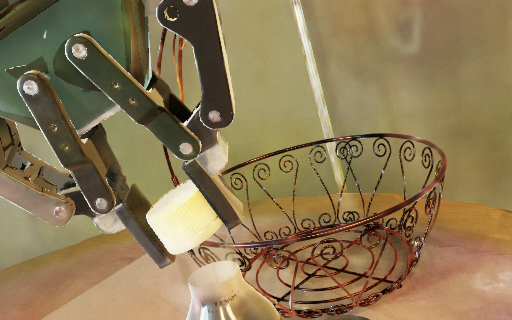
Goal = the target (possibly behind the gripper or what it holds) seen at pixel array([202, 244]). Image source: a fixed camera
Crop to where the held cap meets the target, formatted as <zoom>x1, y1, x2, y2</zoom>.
<zoom>150, 170, 260, 280</zoom>
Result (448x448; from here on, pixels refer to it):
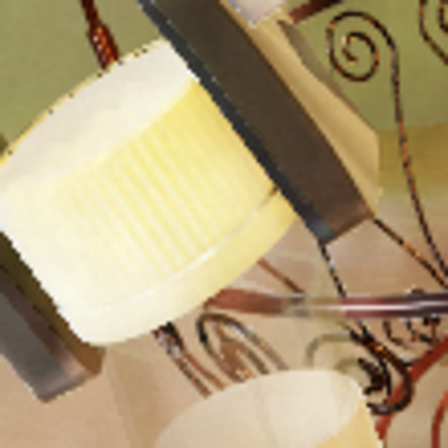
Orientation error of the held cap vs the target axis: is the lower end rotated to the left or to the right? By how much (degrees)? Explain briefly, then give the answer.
Lower end at (194, 247)
20 mm back along its center line: (98, 111)
If it were straight, that would be at (143, 89)
The difference has a component of 50.0 px to the left
At about 8.88 px/mm, that's 50.0 / 8.88 = 5.6 mm
Its rear end leans asin(5.6 / 20) = 16° that way, so its lower end points to the right
Final answer: 16° right
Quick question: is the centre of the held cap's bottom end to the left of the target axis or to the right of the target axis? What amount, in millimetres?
0.1 mm left
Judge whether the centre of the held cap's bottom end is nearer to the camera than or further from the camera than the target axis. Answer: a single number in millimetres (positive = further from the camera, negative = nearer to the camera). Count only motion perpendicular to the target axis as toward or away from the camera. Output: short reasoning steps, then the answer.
Lower end at (194, 247), target at (212, 302)
Gap along the axis ≈ 5.7 mm
Pushed straight on, it lands at (208, 291)
Its miss has a component of 11.0 px further from the camera
Scale that way ≈ 3.1 px/mm
Offset = 11.0 / 3.1 = 3.5 mm
Final answer: 3.5
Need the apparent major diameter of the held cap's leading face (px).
288
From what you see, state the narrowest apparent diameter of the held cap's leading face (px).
94
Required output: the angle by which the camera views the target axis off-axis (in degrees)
69
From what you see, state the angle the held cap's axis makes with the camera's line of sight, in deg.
71
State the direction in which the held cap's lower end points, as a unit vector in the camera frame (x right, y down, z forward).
[0.52, 0.81, 0.28]
